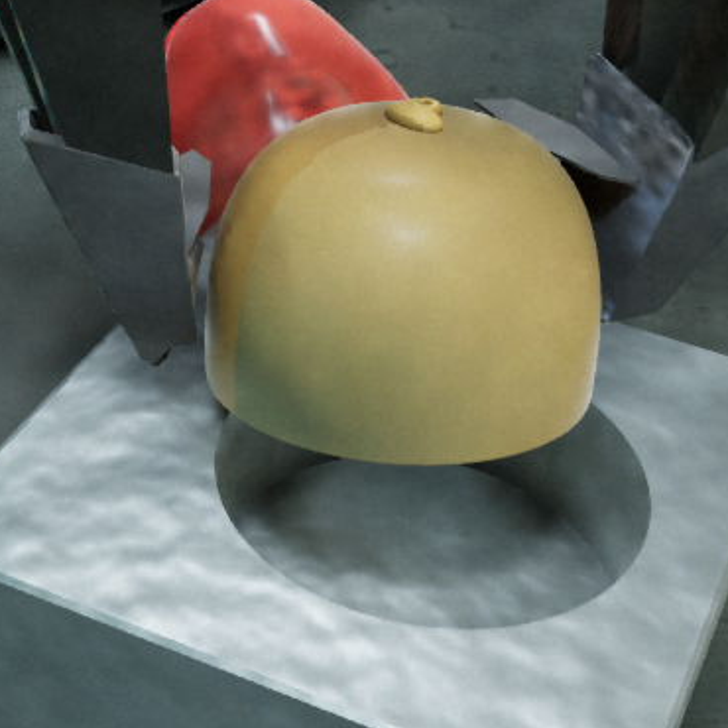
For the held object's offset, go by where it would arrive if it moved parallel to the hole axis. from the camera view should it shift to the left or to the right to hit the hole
to the right
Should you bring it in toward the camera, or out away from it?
In toward the camera
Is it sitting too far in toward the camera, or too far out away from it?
Too far out away from it
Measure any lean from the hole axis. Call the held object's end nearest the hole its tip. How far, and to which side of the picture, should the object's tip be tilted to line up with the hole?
4° to the left
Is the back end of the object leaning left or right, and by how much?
Left, 4°
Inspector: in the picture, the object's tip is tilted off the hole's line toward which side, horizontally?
Right
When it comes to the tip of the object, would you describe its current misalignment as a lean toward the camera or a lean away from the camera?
Toward
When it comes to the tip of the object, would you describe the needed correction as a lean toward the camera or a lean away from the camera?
Away
